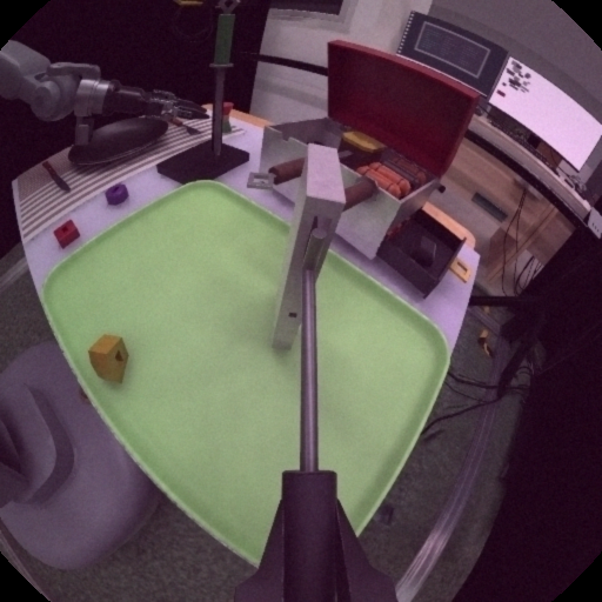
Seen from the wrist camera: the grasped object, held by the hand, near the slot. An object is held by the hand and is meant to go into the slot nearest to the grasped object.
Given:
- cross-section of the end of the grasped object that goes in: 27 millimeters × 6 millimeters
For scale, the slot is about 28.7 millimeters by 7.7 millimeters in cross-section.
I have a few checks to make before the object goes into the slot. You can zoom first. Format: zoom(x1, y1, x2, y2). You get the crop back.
zoom(130, 140, 460, 470)
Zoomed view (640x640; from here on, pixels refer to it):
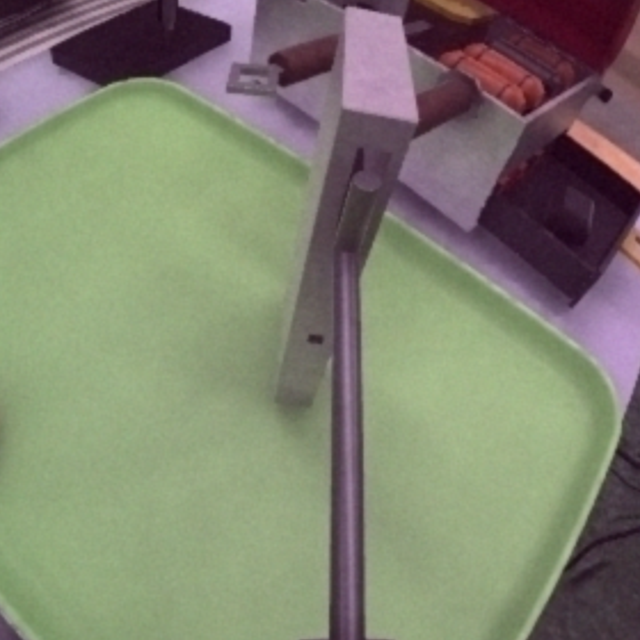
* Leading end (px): (354, 212)
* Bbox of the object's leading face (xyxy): [333, 170, 377, 248]
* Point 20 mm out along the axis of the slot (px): (360, 259)
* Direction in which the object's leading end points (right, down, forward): [0.01, -0.85, 0.53]
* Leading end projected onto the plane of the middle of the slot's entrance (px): (354, 195)
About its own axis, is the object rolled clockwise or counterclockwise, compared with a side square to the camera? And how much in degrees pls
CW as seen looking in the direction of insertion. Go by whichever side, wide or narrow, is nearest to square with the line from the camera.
Clockwise, 12°
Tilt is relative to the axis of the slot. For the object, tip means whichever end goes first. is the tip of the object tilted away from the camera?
no
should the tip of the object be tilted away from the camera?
yes
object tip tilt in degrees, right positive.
-2
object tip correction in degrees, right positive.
2
